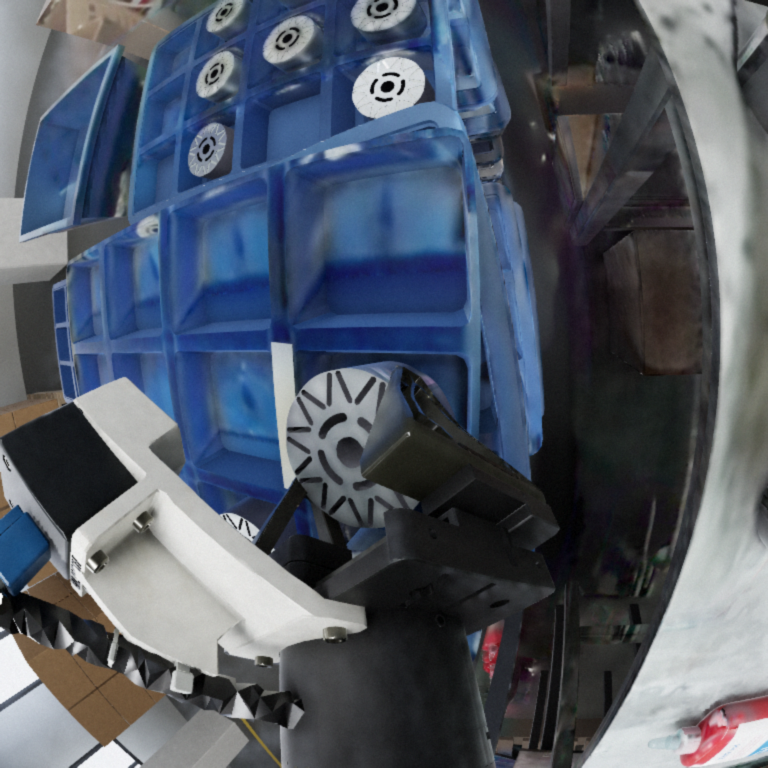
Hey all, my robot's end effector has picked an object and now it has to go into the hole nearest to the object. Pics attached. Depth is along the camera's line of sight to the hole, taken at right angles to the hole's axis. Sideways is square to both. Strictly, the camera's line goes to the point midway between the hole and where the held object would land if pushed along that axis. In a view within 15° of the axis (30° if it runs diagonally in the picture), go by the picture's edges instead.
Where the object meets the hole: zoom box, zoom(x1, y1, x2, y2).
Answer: zoom(160, 190, 570, 600)
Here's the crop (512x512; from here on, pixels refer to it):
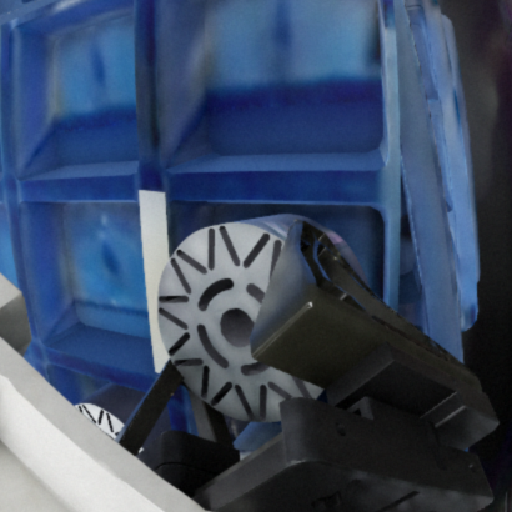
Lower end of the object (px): (286, 301)
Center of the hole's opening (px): (270, 309)
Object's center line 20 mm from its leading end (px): (264, 313)
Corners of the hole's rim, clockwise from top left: (163, 199), (390, 202), (383, 420), (183, 384)
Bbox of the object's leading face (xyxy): [214, 214, 371, 381]
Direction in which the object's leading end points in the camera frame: [0.45, -0.13, 0.89]
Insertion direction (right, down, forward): [0.38, -0.21, 0.90]
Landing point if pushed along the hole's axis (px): (293, 295)
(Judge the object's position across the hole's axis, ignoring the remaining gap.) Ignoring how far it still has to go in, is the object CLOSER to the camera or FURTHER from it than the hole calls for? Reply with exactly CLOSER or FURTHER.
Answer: CLOSER
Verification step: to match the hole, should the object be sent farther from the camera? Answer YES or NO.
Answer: YES
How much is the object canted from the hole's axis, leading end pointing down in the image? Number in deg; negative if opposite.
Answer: +6
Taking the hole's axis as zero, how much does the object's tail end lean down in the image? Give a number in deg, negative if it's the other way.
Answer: -6
